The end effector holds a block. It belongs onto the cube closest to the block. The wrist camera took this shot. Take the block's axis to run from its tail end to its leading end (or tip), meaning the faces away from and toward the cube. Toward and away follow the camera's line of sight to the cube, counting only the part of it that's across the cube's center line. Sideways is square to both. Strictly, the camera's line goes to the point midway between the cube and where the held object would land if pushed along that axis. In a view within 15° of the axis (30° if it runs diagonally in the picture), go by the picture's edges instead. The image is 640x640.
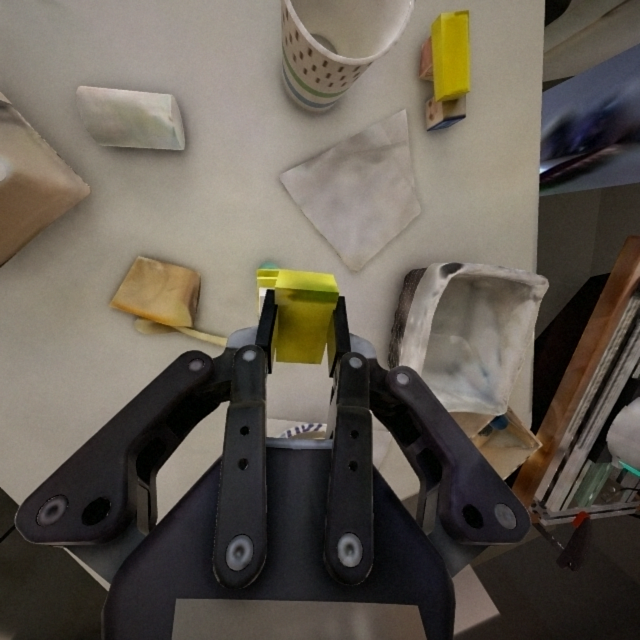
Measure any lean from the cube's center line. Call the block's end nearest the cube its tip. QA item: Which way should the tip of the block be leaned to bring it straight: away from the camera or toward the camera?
The tip should be leaned 5° away from the camera.

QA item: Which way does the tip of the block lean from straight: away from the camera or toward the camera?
The tip leans 5° toward the camera.

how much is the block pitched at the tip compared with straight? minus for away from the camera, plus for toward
+5°

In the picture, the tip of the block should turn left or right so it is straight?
left

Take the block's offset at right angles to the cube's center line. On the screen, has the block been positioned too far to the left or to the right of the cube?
It has been positioned too far to the right.

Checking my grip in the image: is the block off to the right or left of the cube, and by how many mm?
Right, 11.1 mm

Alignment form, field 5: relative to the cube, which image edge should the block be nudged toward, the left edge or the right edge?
Left edge
